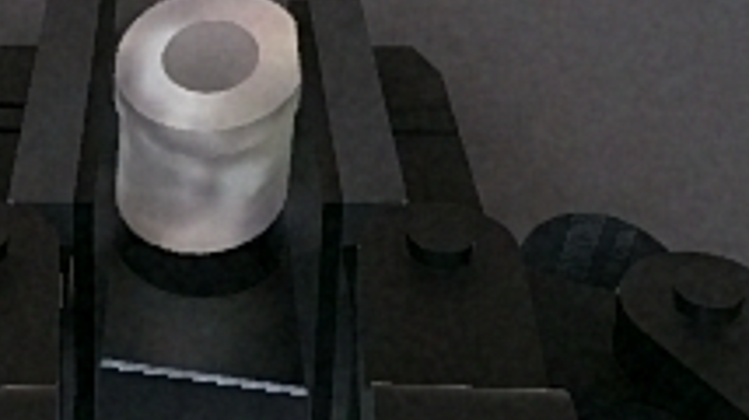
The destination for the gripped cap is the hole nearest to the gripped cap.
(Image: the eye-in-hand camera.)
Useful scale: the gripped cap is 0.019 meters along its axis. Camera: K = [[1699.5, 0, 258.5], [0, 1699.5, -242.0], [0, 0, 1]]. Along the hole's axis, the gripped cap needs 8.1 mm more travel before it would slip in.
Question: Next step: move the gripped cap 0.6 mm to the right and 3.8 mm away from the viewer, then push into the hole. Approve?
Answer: Not yet. Swing the gripped cap's back end 3 degrees to the right, pivoting on its leading end. Then make that move, and slide it straight in.
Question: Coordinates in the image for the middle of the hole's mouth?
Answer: (200,223)
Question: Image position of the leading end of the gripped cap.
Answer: (198,194)
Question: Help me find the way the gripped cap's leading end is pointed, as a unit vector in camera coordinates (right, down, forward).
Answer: [-0.07, 0.83, 0.55]
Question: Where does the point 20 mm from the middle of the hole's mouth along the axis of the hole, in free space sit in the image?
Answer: (222,76)
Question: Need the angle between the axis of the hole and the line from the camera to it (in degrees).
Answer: 43
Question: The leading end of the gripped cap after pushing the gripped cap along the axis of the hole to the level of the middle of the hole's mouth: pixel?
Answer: (189,251)
